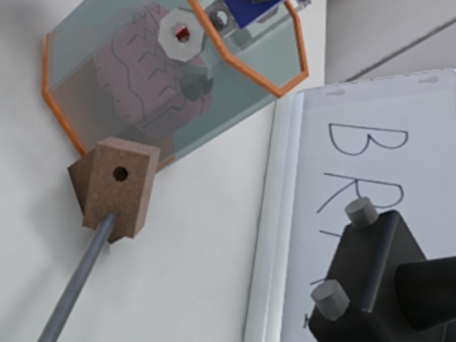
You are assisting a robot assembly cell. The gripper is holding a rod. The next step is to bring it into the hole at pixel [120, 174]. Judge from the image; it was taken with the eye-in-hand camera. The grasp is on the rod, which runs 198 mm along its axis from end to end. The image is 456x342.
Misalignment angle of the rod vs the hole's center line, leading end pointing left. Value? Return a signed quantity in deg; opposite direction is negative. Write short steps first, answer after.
Leading end at (112, 213)
50 mm back along its center line: (85, 266)
If it were straight, that would be at (84, 238)
The difference has a component of 0.6 px left
At about 2.36 px/mm, that's 0.6 / 2.36 = 0.3 mm
Its back end leans asin(0.3 / 50) = 0° that way
Final answer: 0
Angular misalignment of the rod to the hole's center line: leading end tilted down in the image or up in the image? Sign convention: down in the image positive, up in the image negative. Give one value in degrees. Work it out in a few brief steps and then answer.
Leading end at (112, 213)
50 mm back along its center line: (85, 266)
If it were straight, that would be at (84, 238)
The difference has a component of 29.7 px down in the image
At about 2.36 px/mm, that's 29.7 / 2.36 = 12.6 mm
Its back end leans asin(12.6 / 50) = 15° that way, so its leading end points up in the image
Final answer: -15
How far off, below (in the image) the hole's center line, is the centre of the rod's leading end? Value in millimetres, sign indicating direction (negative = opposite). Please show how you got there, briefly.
Leading end at (112, 213), hole at (120, 174)
Gap along the axis ≈ 0.6 mm
Pushed straight in, it lands at (112, 212)
Its miss has a component of 39.0 px down in the image
Scale that way ≈ 2.12 px/mm
Offset = 39.0 / 2.12 = 18.4 mm
Final answer: 18.4
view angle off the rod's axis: 30°
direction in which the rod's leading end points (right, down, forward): [0.21, -0.52, 0.82]
